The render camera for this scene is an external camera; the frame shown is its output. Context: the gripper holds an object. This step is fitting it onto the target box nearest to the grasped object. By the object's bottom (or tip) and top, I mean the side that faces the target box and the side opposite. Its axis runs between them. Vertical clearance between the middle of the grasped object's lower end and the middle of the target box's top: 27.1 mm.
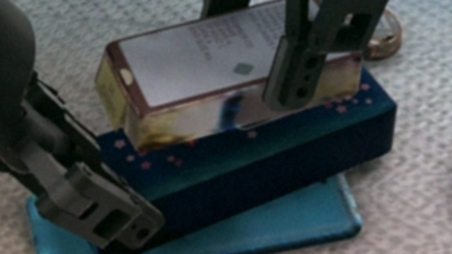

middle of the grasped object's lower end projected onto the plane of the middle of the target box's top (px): [229, 129]

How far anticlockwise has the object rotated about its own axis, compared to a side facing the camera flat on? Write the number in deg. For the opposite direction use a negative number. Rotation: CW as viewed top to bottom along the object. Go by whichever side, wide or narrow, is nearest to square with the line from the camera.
28

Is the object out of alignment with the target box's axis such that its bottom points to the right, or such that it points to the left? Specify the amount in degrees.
left, 2°

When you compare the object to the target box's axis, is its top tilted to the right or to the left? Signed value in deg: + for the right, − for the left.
2
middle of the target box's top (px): [231, 126]
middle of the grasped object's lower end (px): [230, 87]
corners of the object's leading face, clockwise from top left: [89, 80], [308, 27], [368, 94], [139, 155]
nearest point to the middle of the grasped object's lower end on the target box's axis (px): [232, 84]

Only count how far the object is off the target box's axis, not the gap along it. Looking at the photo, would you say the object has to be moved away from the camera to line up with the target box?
Yes

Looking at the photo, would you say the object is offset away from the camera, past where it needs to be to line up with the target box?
No
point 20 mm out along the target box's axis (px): [232, 96]
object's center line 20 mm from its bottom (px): [232, 53]

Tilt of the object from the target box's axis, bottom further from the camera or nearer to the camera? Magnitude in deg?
nearer, 3°

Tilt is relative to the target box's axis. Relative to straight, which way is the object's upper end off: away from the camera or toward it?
Its upper end is off away from the camera.

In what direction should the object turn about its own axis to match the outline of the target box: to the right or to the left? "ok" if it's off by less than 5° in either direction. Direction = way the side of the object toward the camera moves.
ok

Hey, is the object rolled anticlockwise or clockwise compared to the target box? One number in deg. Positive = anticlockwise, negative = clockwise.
-3
